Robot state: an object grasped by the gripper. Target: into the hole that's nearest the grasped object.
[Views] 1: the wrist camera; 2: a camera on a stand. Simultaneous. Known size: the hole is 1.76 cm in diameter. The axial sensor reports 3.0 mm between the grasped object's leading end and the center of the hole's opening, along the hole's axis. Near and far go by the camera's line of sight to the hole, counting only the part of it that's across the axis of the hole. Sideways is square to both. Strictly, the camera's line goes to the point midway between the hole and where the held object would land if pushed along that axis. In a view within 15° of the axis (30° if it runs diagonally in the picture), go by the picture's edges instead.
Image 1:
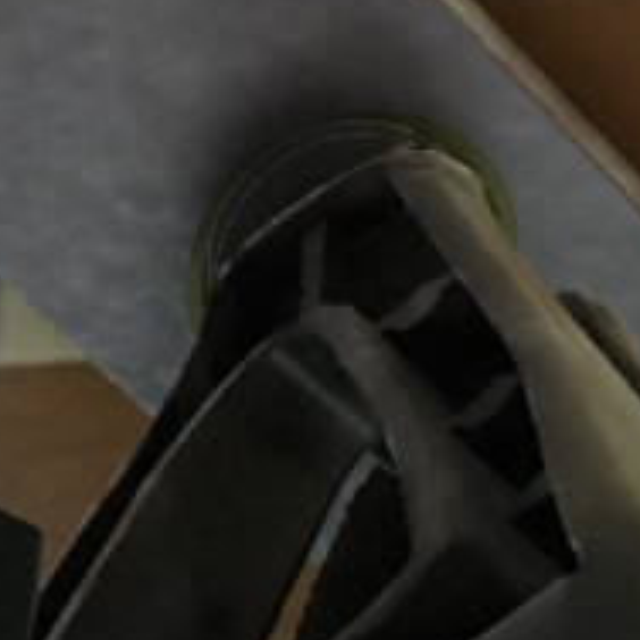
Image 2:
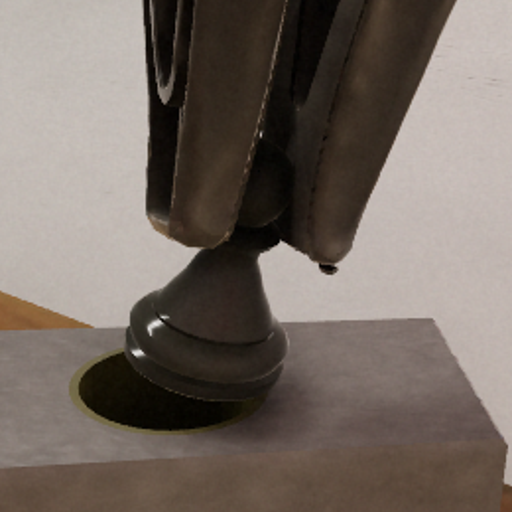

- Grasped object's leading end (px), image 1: (346, 254)
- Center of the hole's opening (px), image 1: (354, 267)
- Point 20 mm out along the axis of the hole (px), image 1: (464, 460)
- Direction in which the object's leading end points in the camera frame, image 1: [-0.20, -0.18, 0.96]
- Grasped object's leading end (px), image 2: (202, 361)
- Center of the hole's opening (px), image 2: (170, 386)
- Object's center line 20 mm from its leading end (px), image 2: (251, 178)
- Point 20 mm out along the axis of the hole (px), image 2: (179, 198)
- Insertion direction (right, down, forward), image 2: [-0.11, 0.95, 0.29]
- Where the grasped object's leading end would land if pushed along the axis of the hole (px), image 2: (200, 388)
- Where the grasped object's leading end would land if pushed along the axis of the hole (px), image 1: (331, 228)
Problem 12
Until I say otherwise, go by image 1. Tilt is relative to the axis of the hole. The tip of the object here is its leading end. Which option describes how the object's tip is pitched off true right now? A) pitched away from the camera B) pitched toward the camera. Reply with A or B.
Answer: A
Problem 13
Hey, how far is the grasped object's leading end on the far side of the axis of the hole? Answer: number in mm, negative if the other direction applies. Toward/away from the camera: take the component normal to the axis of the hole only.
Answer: -3.0
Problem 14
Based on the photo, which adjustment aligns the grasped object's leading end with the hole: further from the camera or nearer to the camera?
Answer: Further
